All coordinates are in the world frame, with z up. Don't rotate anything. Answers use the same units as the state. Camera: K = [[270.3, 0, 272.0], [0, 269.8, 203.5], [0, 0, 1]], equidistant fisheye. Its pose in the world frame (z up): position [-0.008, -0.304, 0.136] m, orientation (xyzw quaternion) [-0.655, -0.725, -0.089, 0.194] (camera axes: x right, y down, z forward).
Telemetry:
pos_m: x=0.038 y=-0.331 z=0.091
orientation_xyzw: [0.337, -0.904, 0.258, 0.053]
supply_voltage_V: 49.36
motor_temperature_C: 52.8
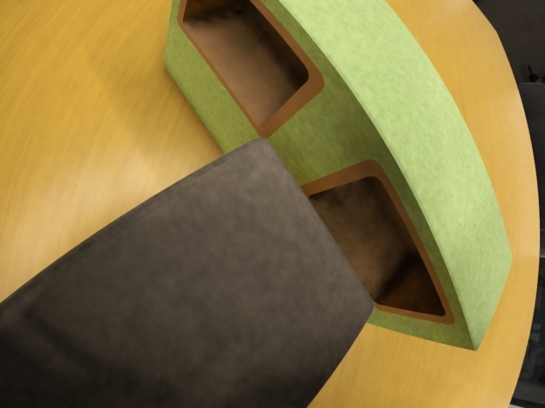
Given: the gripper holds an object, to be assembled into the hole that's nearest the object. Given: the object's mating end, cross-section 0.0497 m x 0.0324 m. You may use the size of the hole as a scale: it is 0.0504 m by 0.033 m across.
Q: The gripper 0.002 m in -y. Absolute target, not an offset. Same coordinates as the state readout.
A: x=0.038 y=-0.333 z=0.091

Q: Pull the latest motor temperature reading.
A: 52.8 C
